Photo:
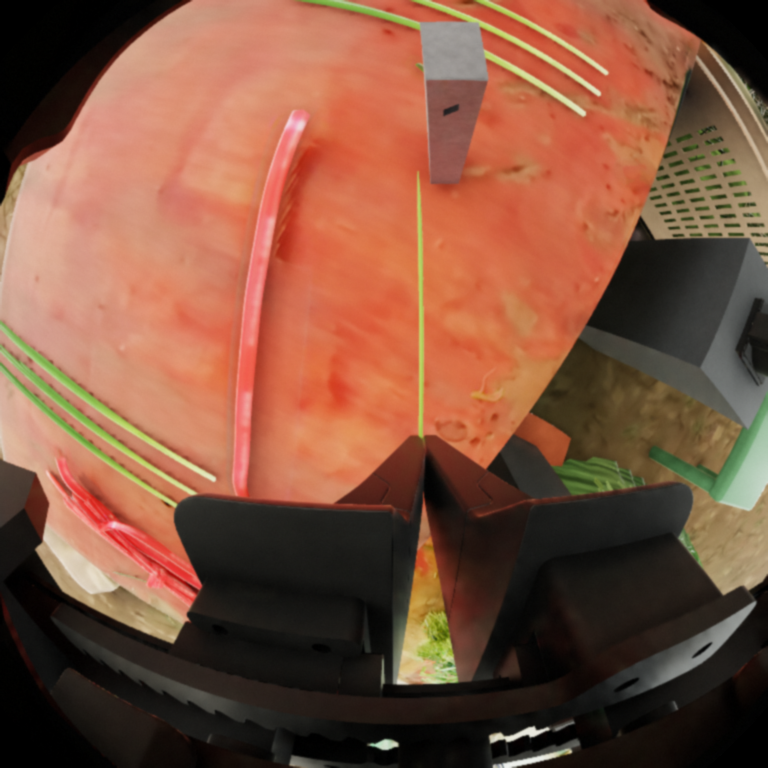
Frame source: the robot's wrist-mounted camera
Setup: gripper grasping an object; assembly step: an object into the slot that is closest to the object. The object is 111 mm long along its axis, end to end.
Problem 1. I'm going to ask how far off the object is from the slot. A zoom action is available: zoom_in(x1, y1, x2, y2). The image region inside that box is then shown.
zoom_in(300, 70, 500, 270)
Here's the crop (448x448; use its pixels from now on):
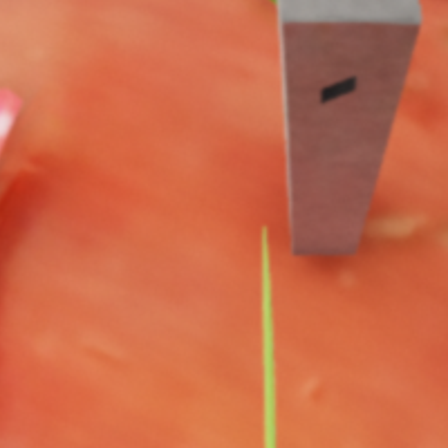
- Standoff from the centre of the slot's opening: 2.25 cm
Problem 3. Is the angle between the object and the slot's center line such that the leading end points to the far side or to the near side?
Far side
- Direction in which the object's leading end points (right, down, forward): [-0.01, -0.98, -0.18]
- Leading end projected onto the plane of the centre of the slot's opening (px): [255, 86]
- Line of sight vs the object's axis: 65°
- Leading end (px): [264, 226]
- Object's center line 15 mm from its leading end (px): [267, 326]
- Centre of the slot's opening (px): [338, 89]
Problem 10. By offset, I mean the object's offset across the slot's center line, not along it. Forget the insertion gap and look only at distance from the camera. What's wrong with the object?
Too close to the camera.
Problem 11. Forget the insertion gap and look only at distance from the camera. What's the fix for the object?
Move it away from the camera.
